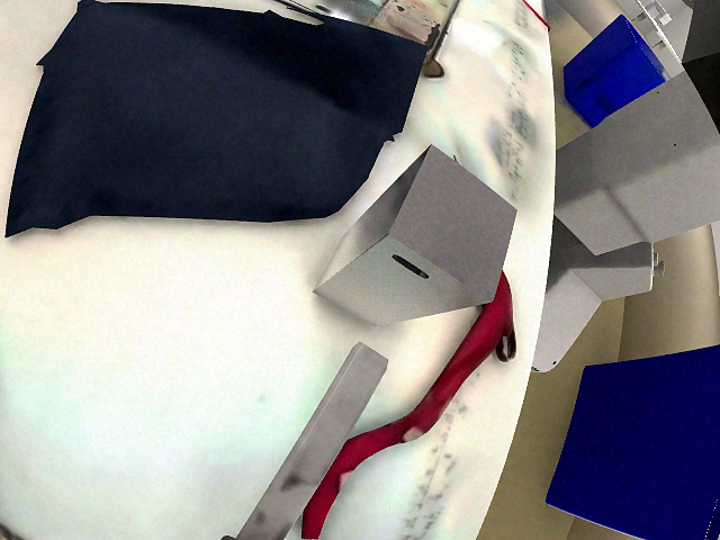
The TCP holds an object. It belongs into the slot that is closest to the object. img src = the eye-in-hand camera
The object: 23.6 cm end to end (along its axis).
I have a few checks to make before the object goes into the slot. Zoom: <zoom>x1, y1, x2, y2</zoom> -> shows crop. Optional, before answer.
<zoom>240, 210, 530, 500</zoom>
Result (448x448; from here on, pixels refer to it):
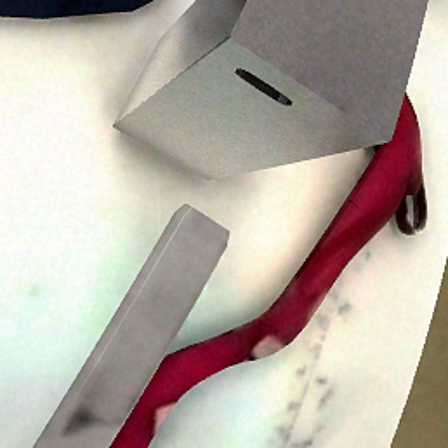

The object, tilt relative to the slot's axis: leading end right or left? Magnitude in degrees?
5 deg right

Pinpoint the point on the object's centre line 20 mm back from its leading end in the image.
(150, 318)

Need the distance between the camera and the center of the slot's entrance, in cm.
10.1 cm

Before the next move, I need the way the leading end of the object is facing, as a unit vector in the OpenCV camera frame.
[0.49, -0.79, 0.36]

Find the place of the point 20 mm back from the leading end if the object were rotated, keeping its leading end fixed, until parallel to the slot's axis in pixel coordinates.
(158, 322)

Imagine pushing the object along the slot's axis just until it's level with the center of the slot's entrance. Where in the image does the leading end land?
(264, 89)
